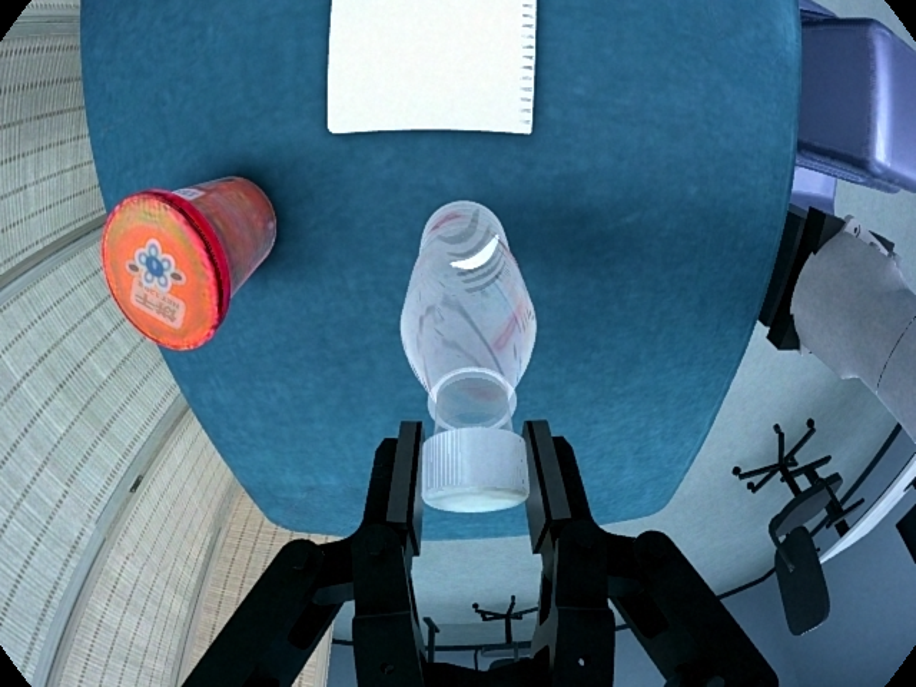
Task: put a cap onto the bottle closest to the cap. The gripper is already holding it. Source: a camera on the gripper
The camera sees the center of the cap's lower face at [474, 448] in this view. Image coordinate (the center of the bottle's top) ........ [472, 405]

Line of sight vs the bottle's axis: 43 degrees
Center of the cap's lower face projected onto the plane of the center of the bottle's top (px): [472, 405]
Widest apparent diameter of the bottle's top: 89 px
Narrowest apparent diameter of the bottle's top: 65 px
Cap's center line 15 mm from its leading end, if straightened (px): [475, 486]

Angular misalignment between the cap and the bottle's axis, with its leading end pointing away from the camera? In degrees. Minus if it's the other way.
-19

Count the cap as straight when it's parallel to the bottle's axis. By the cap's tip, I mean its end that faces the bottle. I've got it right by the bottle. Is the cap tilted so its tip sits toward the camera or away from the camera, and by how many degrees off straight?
Tip toward the camera, 19°

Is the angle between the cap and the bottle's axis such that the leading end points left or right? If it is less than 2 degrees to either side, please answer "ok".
ok
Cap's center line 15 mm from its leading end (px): [475, 493]
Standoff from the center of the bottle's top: 20 mm
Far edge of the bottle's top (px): [473, 436]
